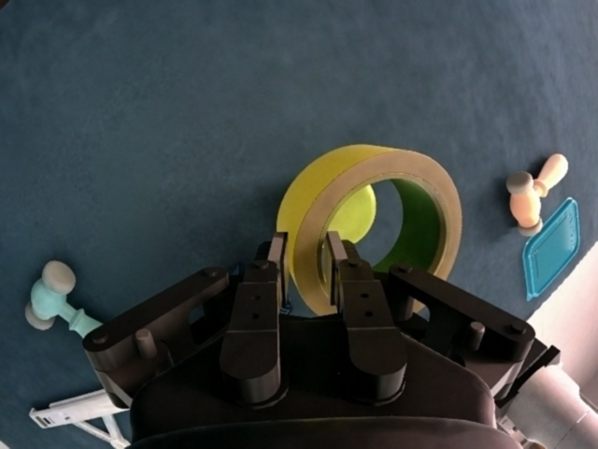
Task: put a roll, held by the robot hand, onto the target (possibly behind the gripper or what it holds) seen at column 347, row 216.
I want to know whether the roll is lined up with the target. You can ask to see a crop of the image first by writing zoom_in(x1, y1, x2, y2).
zoom_in(220, 100, 430, 310)
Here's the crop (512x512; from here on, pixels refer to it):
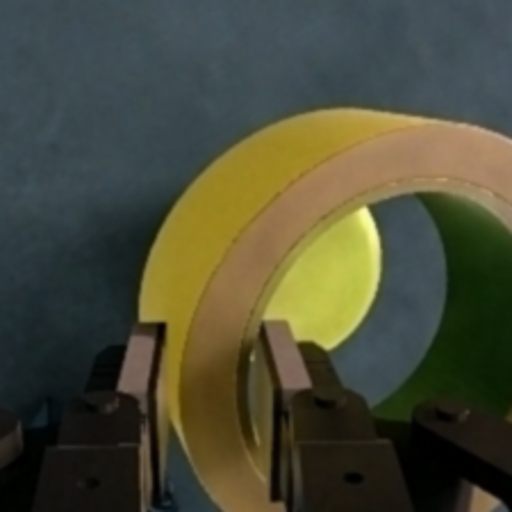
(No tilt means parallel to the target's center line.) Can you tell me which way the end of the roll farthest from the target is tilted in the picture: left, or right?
Right
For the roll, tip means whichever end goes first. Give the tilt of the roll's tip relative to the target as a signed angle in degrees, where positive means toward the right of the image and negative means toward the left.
-2.6°
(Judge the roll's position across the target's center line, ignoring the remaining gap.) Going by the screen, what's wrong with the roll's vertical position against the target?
It's low
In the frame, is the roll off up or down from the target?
down
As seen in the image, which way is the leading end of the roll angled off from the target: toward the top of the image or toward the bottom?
top
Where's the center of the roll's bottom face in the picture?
(328, 299)
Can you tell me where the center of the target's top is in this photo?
(310, 284)
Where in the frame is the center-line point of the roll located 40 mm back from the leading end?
(396, 350)
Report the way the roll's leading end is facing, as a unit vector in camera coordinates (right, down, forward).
[-0.22, -0.29, 0.93]
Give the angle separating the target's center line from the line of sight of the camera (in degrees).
23.9°
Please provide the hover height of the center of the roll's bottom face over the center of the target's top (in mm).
3.5 mm
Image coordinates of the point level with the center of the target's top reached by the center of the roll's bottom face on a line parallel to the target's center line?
(324, 295)
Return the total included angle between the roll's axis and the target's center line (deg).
3.1°
